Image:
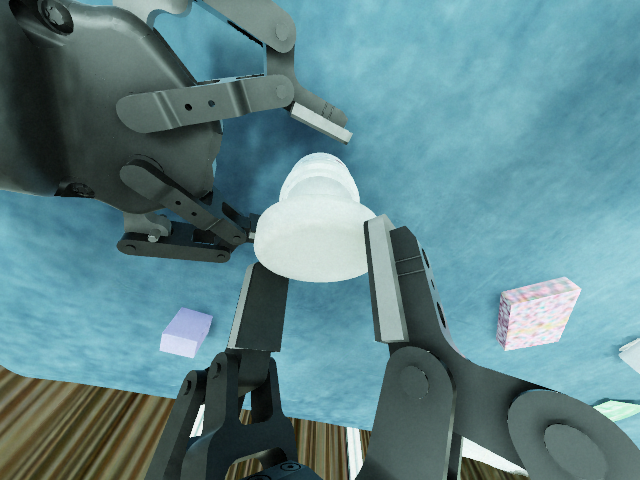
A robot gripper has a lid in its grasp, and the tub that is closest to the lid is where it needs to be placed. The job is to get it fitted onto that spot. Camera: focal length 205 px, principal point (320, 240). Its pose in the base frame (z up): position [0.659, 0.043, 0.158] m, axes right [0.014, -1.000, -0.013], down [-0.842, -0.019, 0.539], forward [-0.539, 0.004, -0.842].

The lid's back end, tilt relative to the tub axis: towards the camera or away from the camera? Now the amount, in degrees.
Away, 25 deg
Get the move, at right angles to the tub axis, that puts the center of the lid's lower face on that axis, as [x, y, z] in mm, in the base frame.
[-0.3, 0.5, 0.0]
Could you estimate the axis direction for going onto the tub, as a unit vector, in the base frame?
[0.00, 0.00, -1.00]
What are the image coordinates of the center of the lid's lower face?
(319, 237)
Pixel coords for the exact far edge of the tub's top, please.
(318, 243)
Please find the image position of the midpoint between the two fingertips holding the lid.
(317, 258)
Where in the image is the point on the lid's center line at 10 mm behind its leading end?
(318, 256)
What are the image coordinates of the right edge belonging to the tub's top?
(357, 212)
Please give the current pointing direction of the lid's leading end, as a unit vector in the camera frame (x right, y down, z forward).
[0.02, -0.84, 0.54]
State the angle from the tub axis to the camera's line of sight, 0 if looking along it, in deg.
25 deg
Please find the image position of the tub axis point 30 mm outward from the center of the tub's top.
(317, 238)
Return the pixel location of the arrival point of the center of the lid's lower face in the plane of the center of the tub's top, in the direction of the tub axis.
(319, 210)
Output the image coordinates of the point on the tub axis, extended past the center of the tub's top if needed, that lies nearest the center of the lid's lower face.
(318, 237)
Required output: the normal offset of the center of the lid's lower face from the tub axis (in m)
0.0006 m
